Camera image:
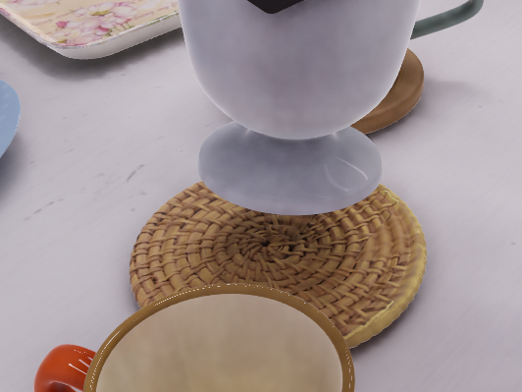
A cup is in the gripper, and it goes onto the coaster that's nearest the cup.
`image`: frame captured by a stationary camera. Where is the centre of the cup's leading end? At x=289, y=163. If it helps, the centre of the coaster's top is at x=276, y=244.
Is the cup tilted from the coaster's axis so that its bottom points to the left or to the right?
Left
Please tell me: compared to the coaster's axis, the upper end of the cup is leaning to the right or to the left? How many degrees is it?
6° right
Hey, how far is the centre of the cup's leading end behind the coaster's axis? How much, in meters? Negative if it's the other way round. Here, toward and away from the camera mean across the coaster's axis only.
0.0059
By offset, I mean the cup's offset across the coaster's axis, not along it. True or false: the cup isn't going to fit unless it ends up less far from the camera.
True
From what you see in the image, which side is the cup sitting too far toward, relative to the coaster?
The right
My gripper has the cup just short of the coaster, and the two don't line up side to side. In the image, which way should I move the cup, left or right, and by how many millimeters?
Left, 7.1 mm
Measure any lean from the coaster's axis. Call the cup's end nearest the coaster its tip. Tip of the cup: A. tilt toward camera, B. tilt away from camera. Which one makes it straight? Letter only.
B
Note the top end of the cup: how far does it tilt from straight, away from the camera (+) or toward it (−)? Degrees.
5°
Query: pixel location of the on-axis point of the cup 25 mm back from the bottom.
x=292, y=99
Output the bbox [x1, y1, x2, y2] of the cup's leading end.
[197, 120, 382, 215]
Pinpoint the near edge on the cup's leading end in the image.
x=296, y=215
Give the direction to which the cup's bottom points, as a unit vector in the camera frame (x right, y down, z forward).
[-0.03, 0.84, 0.54]
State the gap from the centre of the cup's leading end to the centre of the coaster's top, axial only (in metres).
0.0314
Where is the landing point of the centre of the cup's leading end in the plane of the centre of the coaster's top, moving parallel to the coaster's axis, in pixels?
x=295, y=232
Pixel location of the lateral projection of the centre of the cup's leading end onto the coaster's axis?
x=270, y=175
